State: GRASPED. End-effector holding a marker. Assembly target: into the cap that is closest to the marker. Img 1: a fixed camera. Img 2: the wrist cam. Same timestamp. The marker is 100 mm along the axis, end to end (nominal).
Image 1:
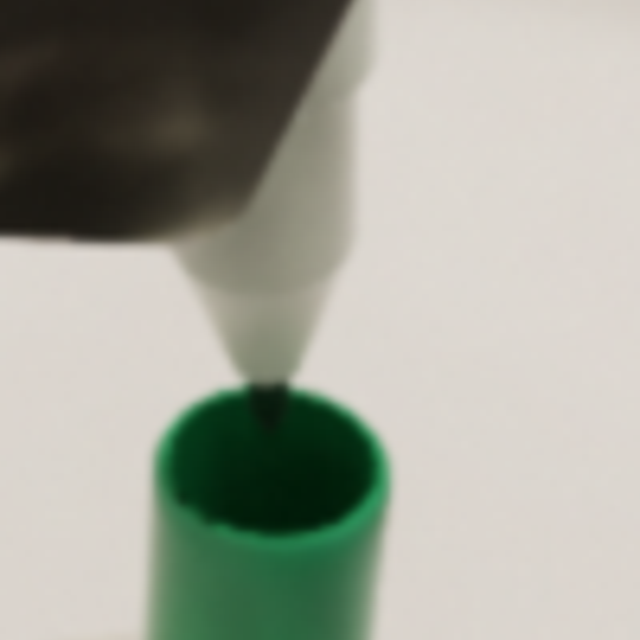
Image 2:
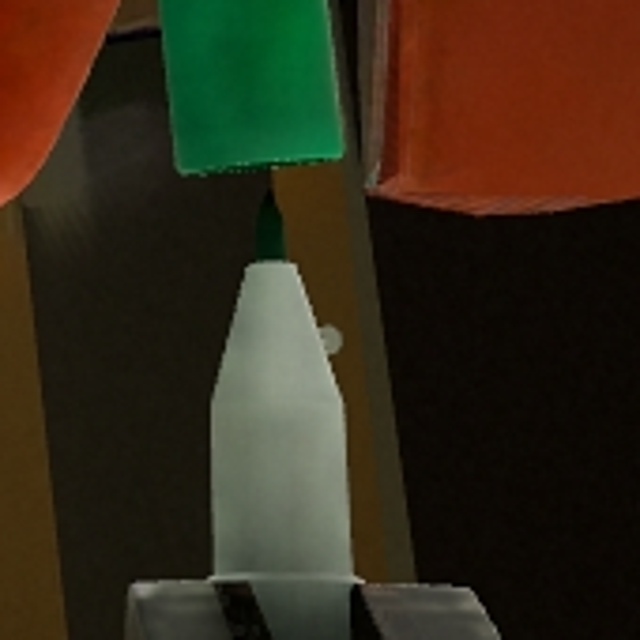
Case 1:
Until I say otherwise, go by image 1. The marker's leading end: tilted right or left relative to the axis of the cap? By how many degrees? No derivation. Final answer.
right, 4.4°
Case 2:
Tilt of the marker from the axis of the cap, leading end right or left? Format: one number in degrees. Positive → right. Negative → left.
4.4
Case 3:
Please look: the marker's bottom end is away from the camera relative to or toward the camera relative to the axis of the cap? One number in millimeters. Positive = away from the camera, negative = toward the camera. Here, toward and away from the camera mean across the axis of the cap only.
0
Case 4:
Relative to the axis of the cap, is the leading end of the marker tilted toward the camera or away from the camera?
away
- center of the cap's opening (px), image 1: x=272, y=462
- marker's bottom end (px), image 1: x=270, y=434
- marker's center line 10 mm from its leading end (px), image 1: x=264, y=285
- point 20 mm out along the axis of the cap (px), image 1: x=302, y=112
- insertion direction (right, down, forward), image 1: [-0.06, 0.78, 0.63]
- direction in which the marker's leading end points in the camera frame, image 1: [0.03, 0.69, 0.72]
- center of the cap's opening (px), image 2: x=260, y=166
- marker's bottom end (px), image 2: x=268, y=187
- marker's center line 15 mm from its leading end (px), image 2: x=277, y=422
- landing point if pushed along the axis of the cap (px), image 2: x=265, y=165
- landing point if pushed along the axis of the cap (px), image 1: x=268, y=458
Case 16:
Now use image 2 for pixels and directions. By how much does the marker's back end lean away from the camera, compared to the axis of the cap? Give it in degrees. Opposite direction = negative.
-7.8
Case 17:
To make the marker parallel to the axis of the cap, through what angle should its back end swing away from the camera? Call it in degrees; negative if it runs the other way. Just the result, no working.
7.8
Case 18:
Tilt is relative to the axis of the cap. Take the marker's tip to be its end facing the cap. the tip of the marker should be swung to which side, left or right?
left
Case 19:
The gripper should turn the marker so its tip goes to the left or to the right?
So the tip goes to the left.
